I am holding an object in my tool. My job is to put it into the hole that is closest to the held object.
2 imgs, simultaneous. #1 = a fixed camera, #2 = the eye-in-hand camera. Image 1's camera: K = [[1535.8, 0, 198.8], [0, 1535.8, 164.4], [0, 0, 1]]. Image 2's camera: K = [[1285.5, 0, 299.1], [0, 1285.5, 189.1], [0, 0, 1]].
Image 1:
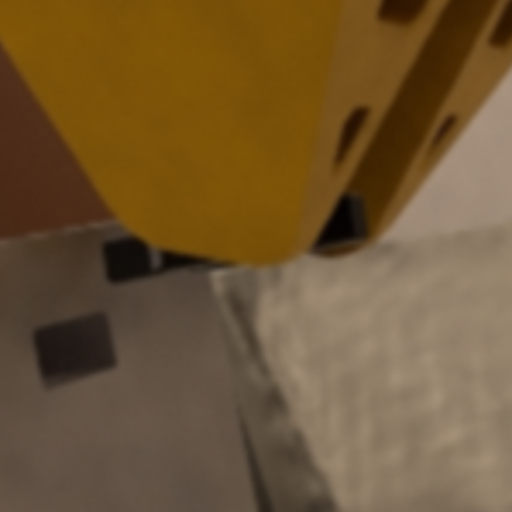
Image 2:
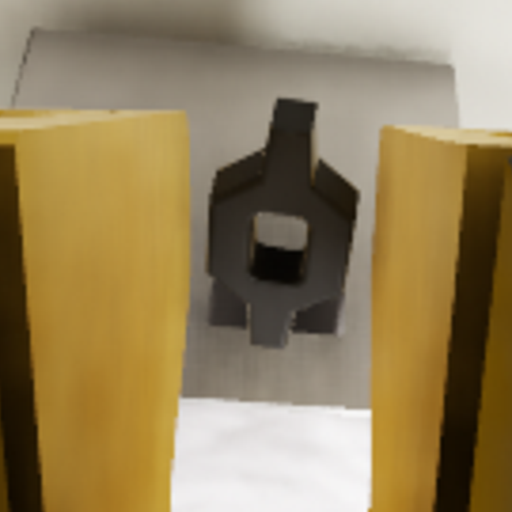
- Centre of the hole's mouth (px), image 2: (277, 307)
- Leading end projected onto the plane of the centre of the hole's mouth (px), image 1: (66, 271)
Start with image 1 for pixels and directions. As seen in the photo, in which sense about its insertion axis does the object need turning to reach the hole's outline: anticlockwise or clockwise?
anticlockwise
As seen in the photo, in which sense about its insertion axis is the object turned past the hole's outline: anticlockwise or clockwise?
clockwise
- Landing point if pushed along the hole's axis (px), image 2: (265, 369)
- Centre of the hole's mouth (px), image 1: (76, 349)
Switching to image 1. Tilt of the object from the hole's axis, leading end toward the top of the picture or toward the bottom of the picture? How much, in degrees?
0°
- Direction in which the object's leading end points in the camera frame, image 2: [-0.09, 0.72, 0.69]
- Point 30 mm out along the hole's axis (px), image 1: (380, 299)
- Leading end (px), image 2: (270, 331)
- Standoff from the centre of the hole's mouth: 5 mm
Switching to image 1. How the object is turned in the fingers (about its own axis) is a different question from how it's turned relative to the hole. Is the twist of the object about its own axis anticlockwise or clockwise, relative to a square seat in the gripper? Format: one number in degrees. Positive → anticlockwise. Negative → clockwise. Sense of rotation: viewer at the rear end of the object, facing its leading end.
-6
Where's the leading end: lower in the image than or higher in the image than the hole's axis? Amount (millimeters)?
7 mm higher
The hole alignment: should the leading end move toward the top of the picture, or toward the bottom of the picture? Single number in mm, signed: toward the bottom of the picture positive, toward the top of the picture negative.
7
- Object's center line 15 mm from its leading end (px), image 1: (262, 234)
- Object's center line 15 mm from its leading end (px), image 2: (284, 204)
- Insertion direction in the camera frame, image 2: [-0.10, 0.71, 0.70]
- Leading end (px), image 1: (113, 262)
